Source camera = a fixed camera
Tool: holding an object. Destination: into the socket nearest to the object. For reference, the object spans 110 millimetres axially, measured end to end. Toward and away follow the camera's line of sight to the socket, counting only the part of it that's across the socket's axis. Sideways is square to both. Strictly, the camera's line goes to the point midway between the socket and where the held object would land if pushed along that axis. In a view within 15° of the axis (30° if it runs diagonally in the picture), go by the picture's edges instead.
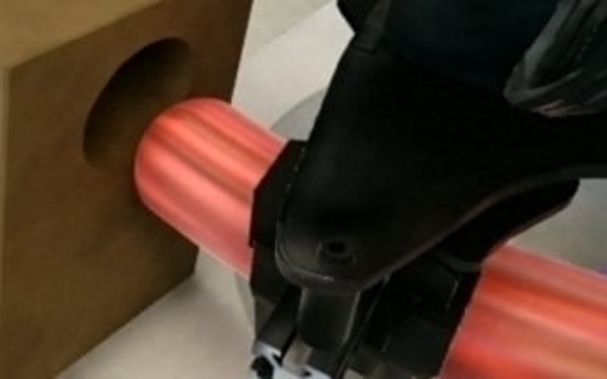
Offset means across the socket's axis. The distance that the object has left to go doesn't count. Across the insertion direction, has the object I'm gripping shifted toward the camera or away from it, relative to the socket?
It has shifted away from the camera.
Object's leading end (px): [145, 142]
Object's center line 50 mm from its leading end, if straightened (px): [350, 285]
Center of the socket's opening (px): [140, 106]

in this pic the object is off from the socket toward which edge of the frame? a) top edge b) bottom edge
b

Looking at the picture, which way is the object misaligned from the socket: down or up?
Down

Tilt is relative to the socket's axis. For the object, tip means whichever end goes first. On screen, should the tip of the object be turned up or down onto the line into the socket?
up

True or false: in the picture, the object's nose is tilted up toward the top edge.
False
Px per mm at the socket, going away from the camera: 2.6
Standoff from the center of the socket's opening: 0.8 mm
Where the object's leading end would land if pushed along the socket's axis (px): [142, 140]
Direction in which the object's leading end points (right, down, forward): [-0.86, -0.37, 0.36]

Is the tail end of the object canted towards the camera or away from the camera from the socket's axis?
Away
